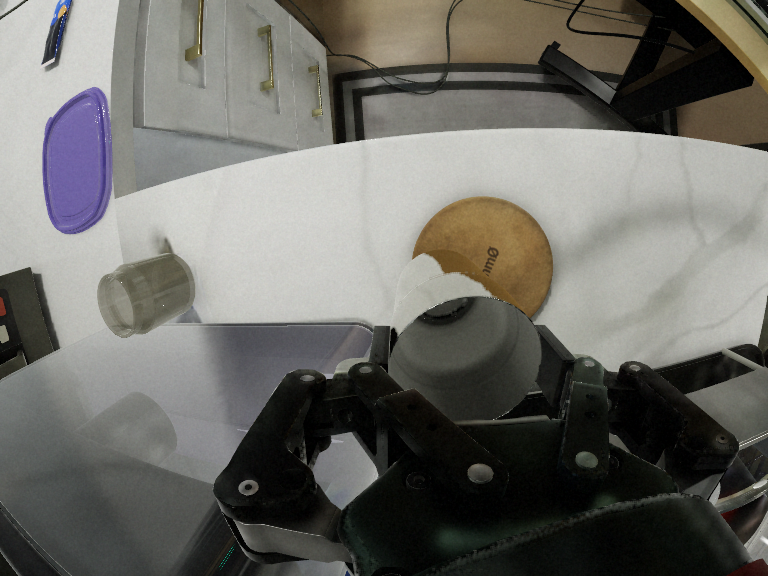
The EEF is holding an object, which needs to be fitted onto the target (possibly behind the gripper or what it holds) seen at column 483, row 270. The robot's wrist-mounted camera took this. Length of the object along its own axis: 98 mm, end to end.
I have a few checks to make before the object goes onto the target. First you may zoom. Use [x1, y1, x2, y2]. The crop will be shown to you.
[280, 110, 650, 480]
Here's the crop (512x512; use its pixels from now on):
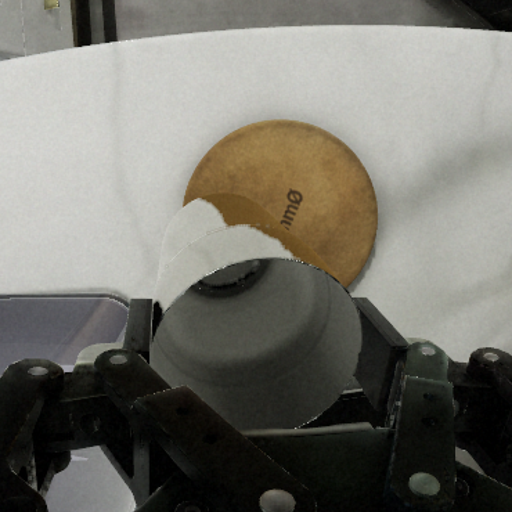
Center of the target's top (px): (281, 221)
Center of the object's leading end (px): (219, 245)
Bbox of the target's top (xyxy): [182, 120, 378, 315]
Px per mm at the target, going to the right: 2.0

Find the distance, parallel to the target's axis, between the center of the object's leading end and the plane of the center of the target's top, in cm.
Unclear from nearly end-on: about 0.00 to 1.60 cm. A look from the side would help.
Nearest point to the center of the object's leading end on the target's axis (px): (283, 226)
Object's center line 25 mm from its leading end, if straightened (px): (216, 259)
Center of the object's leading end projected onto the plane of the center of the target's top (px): (220, 239)

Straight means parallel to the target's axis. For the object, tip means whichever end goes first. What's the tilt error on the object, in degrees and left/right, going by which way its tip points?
10° left

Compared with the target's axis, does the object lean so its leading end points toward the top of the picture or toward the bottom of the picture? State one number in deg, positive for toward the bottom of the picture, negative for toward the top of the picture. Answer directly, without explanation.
-6

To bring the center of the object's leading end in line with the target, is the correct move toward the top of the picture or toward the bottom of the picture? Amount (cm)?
1.08 cm up

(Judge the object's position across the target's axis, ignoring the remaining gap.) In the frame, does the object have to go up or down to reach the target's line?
It has to go up in the frame.

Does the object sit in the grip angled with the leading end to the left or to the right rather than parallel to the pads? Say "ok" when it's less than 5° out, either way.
ok
